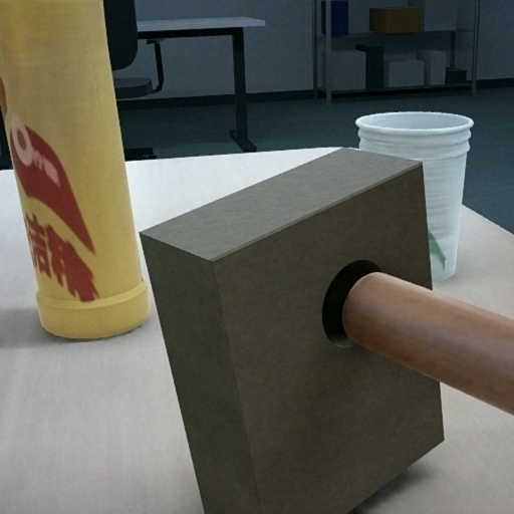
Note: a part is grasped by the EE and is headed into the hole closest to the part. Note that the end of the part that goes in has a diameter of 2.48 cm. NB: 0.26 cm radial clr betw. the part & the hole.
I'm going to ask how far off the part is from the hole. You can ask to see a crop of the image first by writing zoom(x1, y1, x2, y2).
zoom(230, 160, 510, 440)
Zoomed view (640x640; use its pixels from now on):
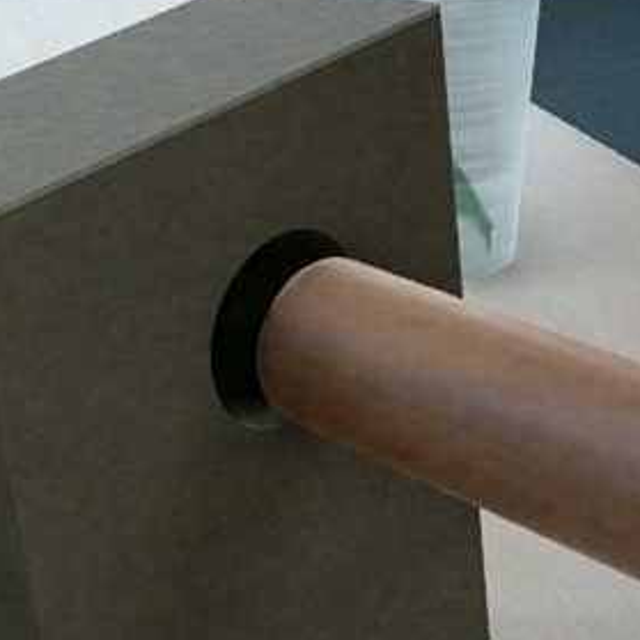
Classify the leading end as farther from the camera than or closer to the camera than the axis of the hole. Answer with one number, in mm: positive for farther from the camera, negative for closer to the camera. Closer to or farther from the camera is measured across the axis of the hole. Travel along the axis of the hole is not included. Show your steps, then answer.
Leading end at (312, 336), hole at (286, 330)
Gap along the axis ≈ 1.9 mm
Pushed straight in, it lands at (303, 332)
Its miss has a component of 16.1 px farther from the camera
Scale that way ≈ 4.54 px/mm
Offset = 16.1 / 4.54 = 3.5 mm
=> 3.5
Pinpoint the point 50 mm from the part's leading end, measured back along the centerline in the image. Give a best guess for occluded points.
(596, 452)
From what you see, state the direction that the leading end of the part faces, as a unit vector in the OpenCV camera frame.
[-0.61, -0.24, 0.75]
